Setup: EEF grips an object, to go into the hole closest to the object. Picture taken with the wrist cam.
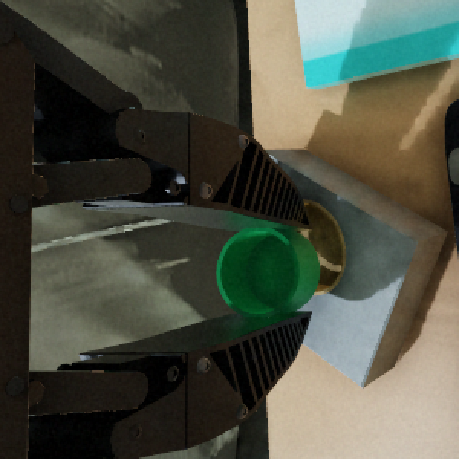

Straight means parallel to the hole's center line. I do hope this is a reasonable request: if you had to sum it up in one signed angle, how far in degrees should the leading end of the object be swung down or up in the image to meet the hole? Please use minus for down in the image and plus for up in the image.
+8°
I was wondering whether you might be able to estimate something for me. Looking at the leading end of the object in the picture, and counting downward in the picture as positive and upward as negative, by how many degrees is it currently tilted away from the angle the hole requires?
+8°
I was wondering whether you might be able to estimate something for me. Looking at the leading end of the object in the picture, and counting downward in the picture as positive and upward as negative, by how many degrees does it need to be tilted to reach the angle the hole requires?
-8°
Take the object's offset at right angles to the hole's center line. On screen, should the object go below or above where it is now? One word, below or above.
above
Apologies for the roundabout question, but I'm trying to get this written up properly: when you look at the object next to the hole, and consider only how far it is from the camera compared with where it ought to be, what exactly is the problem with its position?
It's too far from the camera
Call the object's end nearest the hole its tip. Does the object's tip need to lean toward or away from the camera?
It needs to lean toward the camera.
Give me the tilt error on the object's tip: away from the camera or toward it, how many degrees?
Away from the camera, 17°
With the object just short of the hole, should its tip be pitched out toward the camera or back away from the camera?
Out toward the camera
